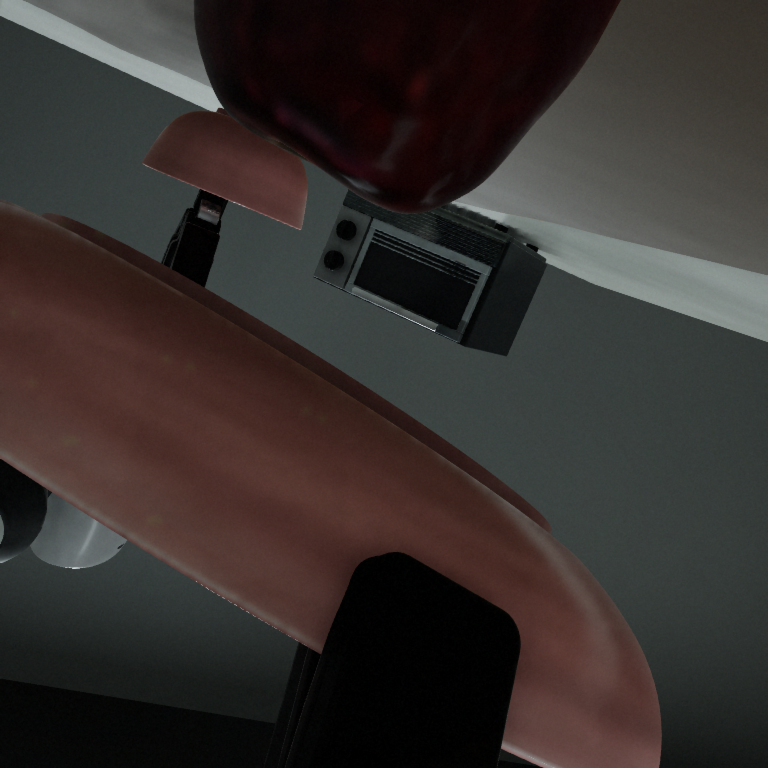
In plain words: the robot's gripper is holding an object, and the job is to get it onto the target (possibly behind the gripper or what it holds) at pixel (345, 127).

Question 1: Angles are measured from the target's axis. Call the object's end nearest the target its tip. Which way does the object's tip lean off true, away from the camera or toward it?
Away

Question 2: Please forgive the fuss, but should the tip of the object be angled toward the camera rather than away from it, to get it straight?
Yes

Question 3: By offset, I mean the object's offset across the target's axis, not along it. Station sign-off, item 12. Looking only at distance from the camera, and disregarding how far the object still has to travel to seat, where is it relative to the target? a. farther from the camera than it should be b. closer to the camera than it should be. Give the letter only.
a

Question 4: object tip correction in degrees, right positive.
-10

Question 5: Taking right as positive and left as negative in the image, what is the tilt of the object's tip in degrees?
10°

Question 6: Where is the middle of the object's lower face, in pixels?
(300, 381)

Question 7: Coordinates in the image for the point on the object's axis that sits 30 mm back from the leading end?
(225, 501)

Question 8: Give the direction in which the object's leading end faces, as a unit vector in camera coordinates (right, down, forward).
[0.52, -0.84, 0.12]

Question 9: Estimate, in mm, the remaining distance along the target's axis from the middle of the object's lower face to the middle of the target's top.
50.8 mm

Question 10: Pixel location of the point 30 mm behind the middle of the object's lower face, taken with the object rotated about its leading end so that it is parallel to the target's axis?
(249, 506)

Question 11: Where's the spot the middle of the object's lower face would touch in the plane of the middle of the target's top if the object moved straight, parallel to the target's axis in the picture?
(392, 157)
